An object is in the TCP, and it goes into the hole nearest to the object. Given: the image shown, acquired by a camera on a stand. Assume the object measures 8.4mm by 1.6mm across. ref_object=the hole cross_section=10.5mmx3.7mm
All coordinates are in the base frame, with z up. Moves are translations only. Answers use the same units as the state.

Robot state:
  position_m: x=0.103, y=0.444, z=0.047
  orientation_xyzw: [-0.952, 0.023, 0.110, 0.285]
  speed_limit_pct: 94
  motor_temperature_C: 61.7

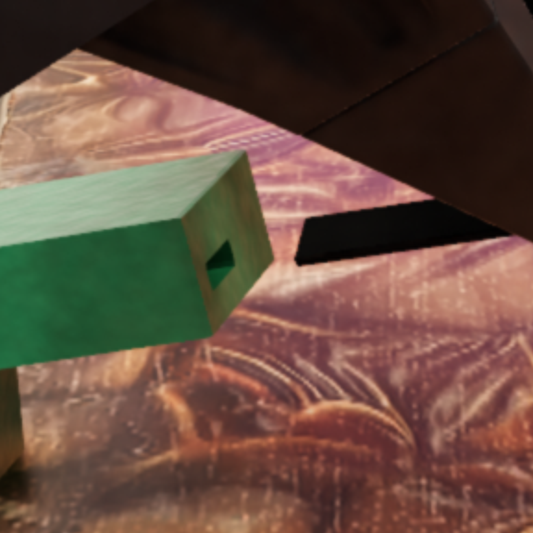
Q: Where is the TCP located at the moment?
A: x=0.103, y=0.444, z=0.047
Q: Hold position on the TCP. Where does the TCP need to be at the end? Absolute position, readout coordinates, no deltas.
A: x=0.103, y=0.444, z=0.047
